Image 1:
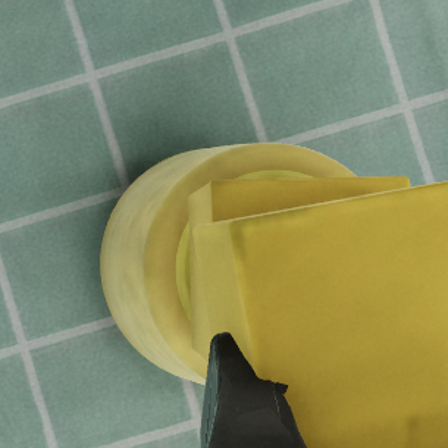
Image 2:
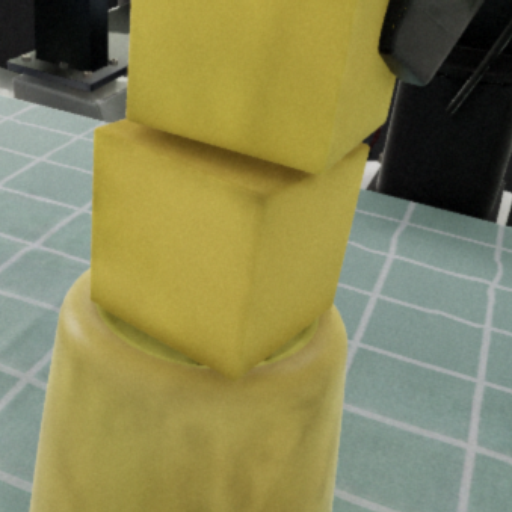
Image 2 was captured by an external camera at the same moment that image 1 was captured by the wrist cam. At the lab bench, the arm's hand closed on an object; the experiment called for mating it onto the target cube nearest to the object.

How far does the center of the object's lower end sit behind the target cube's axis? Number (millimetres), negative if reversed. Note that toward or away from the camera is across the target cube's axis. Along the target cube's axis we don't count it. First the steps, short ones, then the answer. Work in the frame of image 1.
Image 1: leading end at (308, 306), target cube at (314, 275)
Image 2: leading end at (262, 122), target cube at (236, 135)
Let g be the gap along the axis, d the offset away from image 1's camera, and s the offset downward in image 1
s ≈ 5.5 mm
In image 1 it looks -0.5 mm out along the axis: 0.27 g + 0.96 d - 0.07 s = -0.5
In image 2 it looks 2.8 mm out along the axis: 0.94 g + 0.24 d + 0.25 s = 2.8
Solving: g = 1.7 mm, d = -0.6 mm
Answer: -0.6
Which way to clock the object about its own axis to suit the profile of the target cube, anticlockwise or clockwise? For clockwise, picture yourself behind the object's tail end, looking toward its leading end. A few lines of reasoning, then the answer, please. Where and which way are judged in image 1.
Across its leading end, its midline runs from (289, 208) to (328, 405)
Matched to the target cube, that would run from (306, 206) to (311, 407)
So it's rolled about 9° anticlockwise
Answer: Clockwise
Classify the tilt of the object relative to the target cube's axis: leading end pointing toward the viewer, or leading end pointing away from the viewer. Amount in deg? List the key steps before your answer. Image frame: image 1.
If it were straight, the object would be seen about 15° from end-on
It's seen about 17° from end-on
Its tail end leans 17 - 15 = 2° away from the viewer, so its leading end points toward the viewer
Answer: 2 degrees toward
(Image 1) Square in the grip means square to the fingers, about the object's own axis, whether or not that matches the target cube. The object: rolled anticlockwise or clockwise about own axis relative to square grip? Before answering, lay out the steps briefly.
Across its leading end, its midline runs from (289, 208) to (328, 405)
Square in the fingers, that would run from (310, 206) to (307, 407)
So it's rolled about 12° anticlockwise
Answer: Anticlockwise
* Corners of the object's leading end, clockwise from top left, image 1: (190, 226), (389, 190), (428, 387), (227, 423)
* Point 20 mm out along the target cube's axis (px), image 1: (351, 278)
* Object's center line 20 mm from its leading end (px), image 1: (349, 318)
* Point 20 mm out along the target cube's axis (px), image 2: (252, 13)
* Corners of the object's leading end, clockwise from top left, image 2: (123, 121), (219, 81), (386, 123), (321, 178)
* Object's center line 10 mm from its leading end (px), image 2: (270, 64)
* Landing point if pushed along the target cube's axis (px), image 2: (261, 131)
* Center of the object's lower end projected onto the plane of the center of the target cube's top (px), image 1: (306, 305)
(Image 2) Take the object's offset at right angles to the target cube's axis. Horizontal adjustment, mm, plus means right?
-4.1 mm
